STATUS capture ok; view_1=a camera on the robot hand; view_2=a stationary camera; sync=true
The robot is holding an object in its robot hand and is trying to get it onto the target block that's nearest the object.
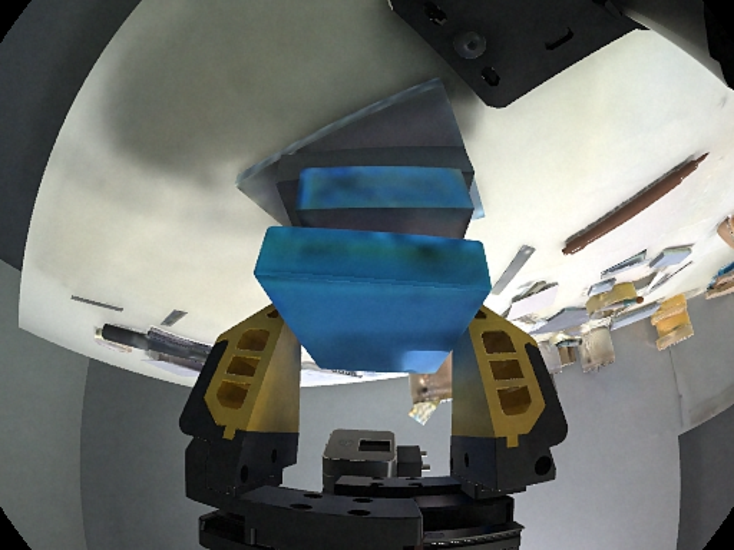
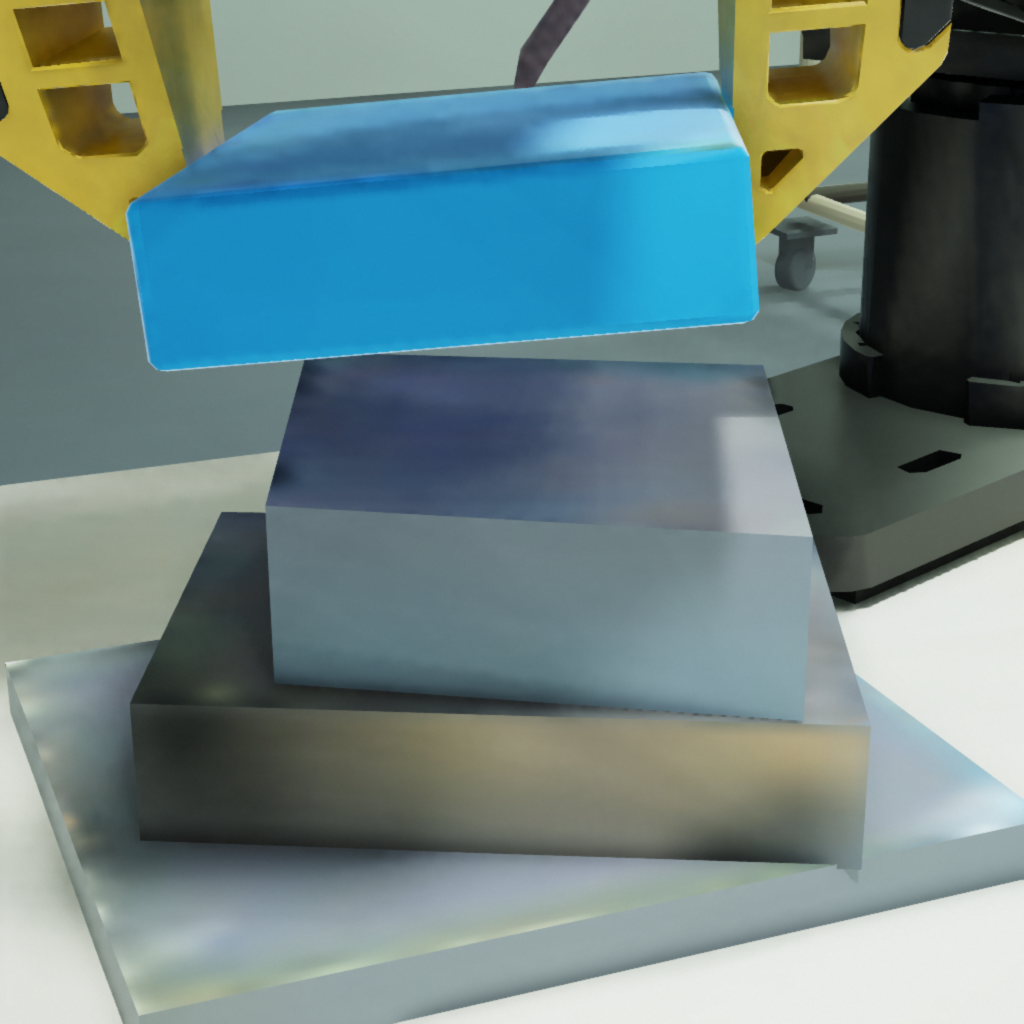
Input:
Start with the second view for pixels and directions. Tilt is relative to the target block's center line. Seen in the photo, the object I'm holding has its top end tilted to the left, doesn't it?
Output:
Yes
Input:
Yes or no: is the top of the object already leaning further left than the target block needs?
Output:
yes
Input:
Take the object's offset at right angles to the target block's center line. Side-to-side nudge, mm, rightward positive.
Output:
6.7 mm
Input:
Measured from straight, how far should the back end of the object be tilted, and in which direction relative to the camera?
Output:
4°, toward the camera
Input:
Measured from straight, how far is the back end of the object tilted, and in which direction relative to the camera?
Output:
4°, away from the camera
